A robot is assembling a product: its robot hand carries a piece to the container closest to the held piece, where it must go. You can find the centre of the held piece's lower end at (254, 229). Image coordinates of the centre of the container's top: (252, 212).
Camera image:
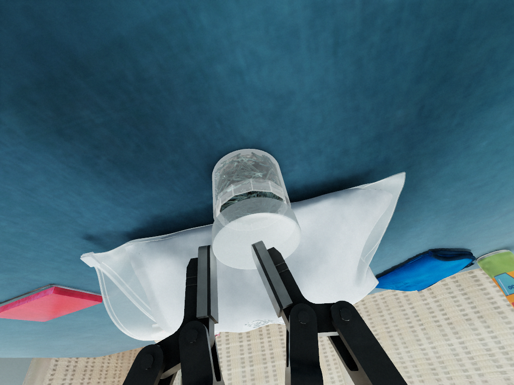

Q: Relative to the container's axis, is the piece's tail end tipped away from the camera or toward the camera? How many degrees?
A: Toward, 10°
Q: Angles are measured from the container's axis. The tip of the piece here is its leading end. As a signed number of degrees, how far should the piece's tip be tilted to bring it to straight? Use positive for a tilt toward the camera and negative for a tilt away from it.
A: +10°
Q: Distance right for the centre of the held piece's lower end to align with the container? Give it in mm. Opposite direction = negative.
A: +0.2
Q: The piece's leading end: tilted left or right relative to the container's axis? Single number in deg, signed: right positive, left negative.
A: -2
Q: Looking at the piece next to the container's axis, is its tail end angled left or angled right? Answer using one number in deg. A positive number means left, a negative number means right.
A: -2
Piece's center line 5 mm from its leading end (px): (256, 235)
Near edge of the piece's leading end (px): (249, 198)
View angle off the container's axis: 56°
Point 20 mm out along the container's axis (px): (257, 239)
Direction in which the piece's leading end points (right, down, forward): [-0.16, -0.64, 0.75]
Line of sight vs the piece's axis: 50°
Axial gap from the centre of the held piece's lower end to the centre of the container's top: 11.8 mm
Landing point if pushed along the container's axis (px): (252, 214)
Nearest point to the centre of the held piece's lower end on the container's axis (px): (255, 227)
